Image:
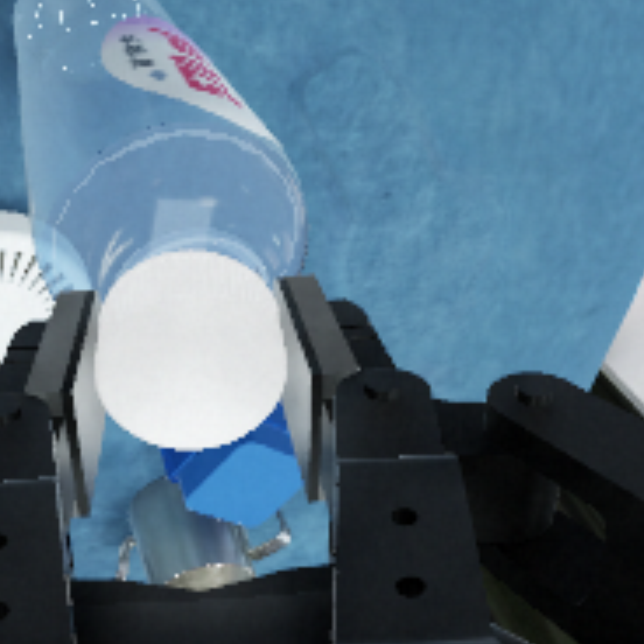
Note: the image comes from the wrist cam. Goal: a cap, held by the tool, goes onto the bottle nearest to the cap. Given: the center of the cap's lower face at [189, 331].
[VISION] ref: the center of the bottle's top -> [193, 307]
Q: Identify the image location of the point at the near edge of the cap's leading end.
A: [162, 253]
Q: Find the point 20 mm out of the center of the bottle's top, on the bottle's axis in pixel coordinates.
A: [218, 372]
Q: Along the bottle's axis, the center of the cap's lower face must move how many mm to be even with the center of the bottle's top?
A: 12.6 mm
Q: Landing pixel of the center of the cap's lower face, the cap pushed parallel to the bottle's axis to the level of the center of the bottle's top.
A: [174, 292]
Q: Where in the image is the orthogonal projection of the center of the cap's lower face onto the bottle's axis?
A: [208, 346]
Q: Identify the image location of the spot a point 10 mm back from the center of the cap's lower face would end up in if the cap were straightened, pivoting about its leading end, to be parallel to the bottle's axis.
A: [202, 367]
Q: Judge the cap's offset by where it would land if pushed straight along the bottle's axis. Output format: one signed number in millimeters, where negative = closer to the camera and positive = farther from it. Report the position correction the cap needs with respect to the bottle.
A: 5.0
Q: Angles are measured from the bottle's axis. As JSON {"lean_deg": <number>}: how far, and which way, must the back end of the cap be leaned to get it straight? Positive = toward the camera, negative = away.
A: {"lean_deg": -9}
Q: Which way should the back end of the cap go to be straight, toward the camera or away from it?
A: Away from the camera, by 9°.
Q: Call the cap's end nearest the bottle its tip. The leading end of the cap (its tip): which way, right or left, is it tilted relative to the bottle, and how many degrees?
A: Right, 9°
